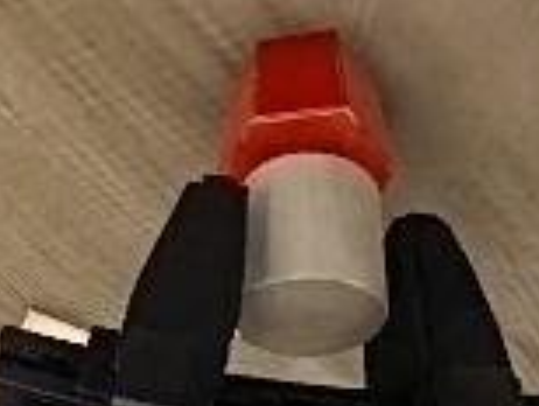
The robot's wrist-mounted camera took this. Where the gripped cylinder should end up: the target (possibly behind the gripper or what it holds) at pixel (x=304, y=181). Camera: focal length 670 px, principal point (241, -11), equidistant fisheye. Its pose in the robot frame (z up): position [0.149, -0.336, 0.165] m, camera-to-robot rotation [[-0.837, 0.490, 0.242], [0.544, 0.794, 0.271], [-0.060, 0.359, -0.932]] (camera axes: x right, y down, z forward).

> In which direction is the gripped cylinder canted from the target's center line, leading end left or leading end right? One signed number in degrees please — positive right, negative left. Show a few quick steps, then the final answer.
Leading end at (309, 200)
30 mm back along its center line: (307, 321)
If it were straight, that would be at (312, 305)
The difference has a component of 5.9 px left
At about 5.65 px/mm, that's 5.9 / 5.65 = 1.0 mm
Its back end leans asin(1.0 / 30) = 2° that way, so its leading end points right
So: +2

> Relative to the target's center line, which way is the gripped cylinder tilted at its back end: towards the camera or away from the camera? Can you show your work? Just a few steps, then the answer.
If it were straight, the gripped cylinder would be seen about 39° from end-on
It's seen about 49° from end-on
Its back end leans 49 - 39 = 10° away from the camera, so its leading end points towards the camera
So: away

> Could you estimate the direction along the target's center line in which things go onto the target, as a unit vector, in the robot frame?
[0.00, 0.00, -1.00]

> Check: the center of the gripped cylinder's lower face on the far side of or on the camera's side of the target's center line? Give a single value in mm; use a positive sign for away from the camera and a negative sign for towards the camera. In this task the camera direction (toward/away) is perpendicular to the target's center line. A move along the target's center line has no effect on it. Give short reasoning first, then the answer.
Leading end at (309, 200), target at (304, 181)
Gap along the axis ≈ 11.9 mm
Pushed straight on, it lands at (307, 167)
Its miss has a component of 14.3 px towards the camera
Scale that way ≈ 3.49 px/mm
Offset = 14.3 / 3.49 = 4.1 mm
So: -4.1

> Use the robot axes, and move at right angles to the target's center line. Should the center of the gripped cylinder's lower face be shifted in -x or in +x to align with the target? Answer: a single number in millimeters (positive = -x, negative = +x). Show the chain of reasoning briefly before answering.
Move right ≈ -0.8 mm, along [-0.88, 0.48, 0.00]
Move away from the camera ≈ 4.1 mm, along [0.48, 0.88, 0.00]
x: -0.8 × -0.88 + 4.1 × 0.48 = 2.7 mm
So: -2.7

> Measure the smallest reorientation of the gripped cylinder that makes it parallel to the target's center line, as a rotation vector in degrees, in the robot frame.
[8, -6, 0]
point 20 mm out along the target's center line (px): (306, 240)
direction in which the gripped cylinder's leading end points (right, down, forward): [0.08, -0.51, 0.85]
